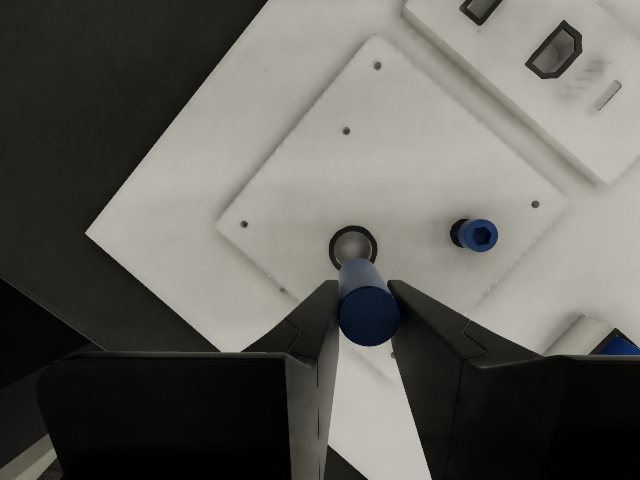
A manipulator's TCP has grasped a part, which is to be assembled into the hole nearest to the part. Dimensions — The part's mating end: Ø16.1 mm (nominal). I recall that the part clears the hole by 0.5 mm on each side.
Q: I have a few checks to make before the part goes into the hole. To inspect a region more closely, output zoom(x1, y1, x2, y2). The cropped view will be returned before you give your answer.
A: zoom(300, 200, 420, 320)
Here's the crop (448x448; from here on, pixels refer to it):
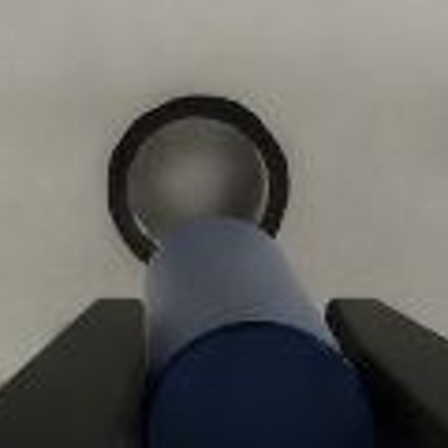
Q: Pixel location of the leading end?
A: (218, 290)
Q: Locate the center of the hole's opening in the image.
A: (197, 188)
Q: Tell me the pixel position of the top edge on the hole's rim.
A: (198, 116)
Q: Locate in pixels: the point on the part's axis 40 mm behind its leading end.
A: (246, 393)
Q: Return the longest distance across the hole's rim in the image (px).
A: 144 px
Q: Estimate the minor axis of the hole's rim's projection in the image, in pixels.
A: 142 px
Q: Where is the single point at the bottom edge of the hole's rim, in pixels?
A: (197, 260)
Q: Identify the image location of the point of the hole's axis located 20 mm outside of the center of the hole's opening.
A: (204, 208)
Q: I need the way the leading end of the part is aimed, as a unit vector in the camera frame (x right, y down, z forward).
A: [0.06, -0.09, 0.99]
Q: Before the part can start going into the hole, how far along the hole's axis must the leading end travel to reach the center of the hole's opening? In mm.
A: Hard to tell from nearly end-on: about 15 to 32 mm. A look from the side would help.
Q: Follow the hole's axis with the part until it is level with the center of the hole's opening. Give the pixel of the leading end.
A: (210, 263)
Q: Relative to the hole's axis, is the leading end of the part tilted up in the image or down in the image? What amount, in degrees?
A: up, 1°
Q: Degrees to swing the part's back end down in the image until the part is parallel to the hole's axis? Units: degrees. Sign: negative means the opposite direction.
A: -1
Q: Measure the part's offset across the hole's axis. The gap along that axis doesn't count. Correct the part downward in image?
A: No
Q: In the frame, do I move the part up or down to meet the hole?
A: up
